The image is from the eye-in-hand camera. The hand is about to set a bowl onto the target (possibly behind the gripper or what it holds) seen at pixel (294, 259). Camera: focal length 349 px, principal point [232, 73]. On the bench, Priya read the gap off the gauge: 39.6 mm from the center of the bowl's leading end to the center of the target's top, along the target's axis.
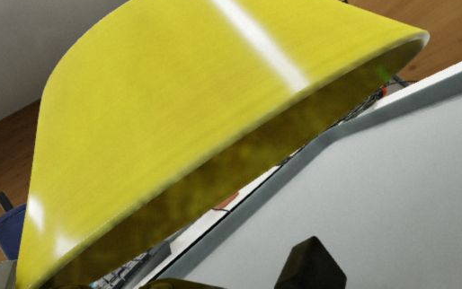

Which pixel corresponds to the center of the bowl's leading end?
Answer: [245, 175]

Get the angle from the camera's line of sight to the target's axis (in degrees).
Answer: 71°

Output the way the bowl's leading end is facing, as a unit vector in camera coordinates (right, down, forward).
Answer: [0.54, 0.78, -0.32]

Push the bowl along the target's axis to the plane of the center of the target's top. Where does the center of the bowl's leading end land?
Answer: [304, 254]

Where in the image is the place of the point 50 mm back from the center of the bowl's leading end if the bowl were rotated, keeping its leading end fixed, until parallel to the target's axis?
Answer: [178, 83]

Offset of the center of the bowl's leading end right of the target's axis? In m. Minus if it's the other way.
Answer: 0.0044

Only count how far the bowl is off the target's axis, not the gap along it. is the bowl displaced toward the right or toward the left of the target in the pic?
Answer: toward the right

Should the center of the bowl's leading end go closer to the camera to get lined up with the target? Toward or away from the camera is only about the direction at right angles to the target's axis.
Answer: no

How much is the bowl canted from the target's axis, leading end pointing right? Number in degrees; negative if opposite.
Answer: -4

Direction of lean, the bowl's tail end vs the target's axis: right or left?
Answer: right

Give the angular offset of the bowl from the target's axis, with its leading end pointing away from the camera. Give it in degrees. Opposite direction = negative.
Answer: -9

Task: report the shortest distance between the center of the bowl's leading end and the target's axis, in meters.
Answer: 0.0057 m
